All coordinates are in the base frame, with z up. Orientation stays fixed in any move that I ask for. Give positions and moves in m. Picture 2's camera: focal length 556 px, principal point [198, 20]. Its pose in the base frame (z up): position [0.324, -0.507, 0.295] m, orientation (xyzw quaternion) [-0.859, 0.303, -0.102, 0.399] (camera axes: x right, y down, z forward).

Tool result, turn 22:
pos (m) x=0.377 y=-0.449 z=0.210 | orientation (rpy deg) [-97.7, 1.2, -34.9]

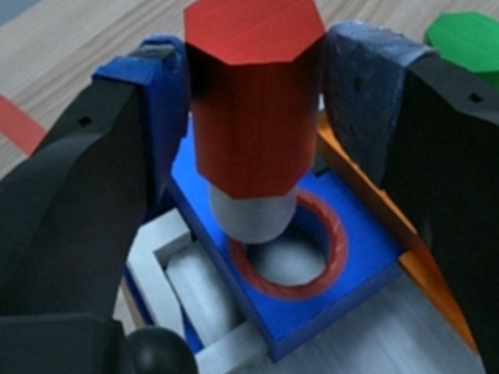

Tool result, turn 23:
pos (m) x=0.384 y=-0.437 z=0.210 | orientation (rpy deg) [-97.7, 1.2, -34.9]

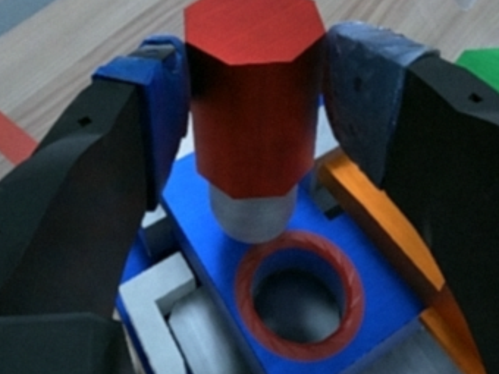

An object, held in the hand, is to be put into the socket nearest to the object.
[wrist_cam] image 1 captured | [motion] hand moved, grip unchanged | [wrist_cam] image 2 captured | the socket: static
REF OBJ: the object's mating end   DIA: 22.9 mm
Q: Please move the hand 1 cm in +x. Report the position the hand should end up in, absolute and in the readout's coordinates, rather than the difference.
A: x=0.394 y=-0.437 z=0.210

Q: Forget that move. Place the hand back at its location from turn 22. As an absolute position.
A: x=0.377 y=-0.449 z=0.210
